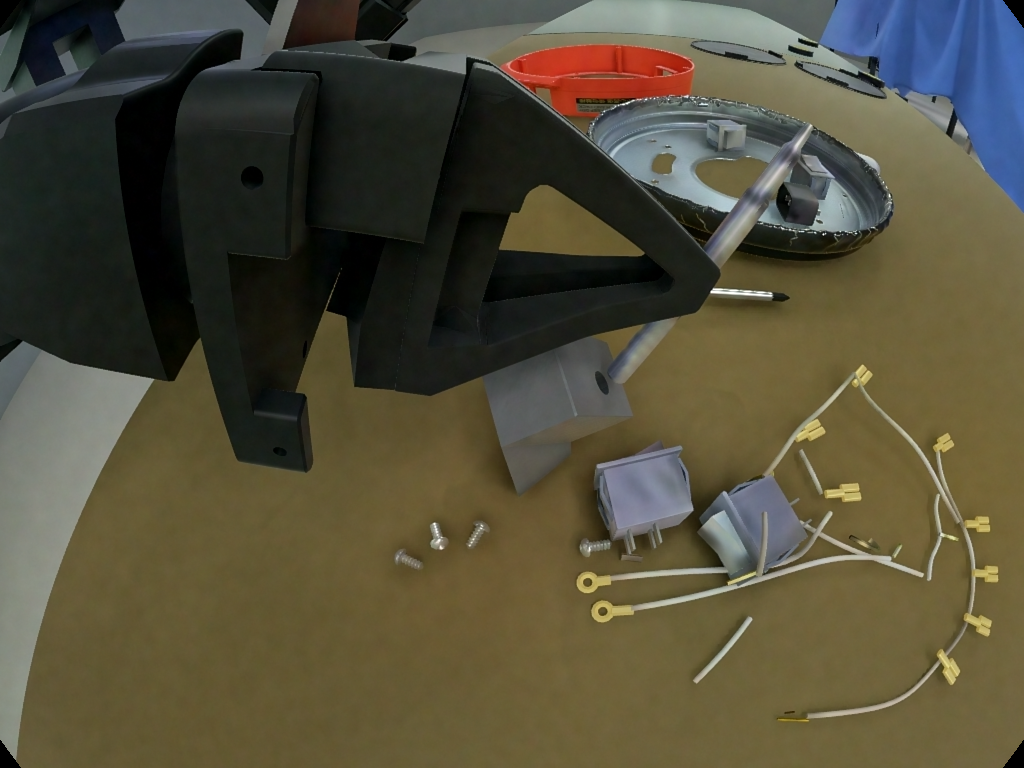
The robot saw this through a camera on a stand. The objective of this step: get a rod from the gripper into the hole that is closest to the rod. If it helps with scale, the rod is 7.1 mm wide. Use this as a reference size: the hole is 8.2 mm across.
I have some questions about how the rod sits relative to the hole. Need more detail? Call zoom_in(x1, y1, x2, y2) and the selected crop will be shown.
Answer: zoom_in(560, 300, 700, 440)
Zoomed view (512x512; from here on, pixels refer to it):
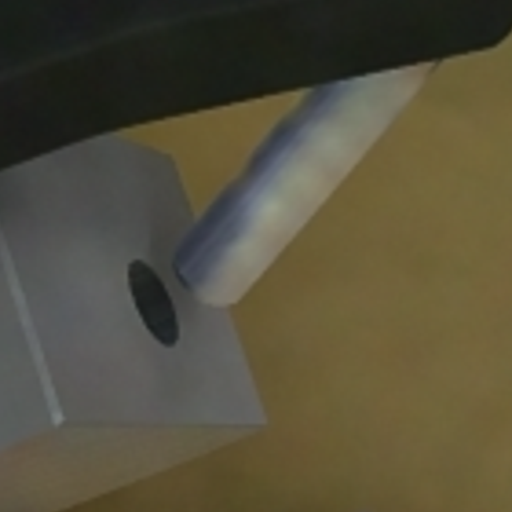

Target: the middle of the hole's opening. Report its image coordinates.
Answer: [153, 303]

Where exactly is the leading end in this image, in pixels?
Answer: [201, 280]

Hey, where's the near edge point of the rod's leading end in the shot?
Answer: [183, 292]

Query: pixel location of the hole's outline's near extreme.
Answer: [137, 310]

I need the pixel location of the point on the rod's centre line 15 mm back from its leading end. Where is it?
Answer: [304, 157]

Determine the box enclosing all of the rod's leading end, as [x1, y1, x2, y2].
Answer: [167, 249, 234, 311]

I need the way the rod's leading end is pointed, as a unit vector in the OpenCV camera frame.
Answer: [-0.44, 0.65, 0.62]

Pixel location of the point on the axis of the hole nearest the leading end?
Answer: [200, 281]

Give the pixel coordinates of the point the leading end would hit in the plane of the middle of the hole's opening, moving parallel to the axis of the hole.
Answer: [155, 301]

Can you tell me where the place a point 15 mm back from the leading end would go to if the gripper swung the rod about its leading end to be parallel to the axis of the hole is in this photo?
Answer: [354, 209]

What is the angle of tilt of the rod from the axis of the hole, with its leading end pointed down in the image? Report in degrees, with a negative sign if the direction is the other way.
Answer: +21.4

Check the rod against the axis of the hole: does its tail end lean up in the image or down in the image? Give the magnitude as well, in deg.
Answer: 21.4° up

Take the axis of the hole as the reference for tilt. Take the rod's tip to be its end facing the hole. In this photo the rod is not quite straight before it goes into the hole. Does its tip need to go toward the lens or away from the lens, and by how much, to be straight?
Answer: Toward the lens, 11.6°

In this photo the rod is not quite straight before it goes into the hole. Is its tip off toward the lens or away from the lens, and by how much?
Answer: Away from the lens, 11.6°
